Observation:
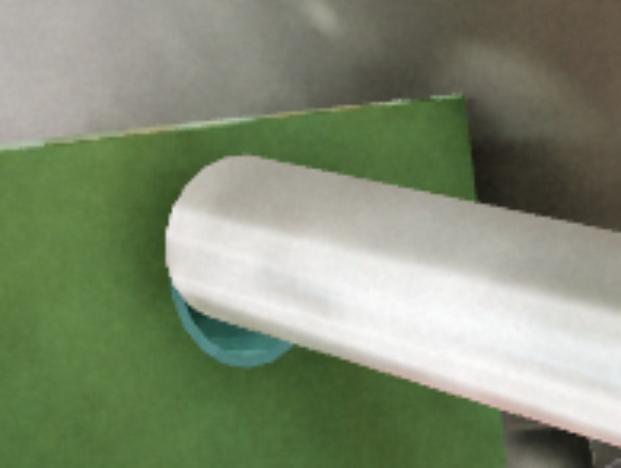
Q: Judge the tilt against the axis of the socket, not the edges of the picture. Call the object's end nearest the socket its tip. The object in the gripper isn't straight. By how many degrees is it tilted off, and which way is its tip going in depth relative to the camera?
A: 7.5°, tip away from the camera

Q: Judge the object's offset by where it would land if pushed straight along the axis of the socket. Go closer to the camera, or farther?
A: Farther.

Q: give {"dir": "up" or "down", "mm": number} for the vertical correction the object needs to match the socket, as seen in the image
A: {"dir": "down", "mm": 2.4}

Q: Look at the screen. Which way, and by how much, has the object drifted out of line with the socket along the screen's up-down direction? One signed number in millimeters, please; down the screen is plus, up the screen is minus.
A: -2.4 mm

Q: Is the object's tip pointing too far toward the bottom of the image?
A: No

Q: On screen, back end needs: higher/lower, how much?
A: Higher, 10.5°
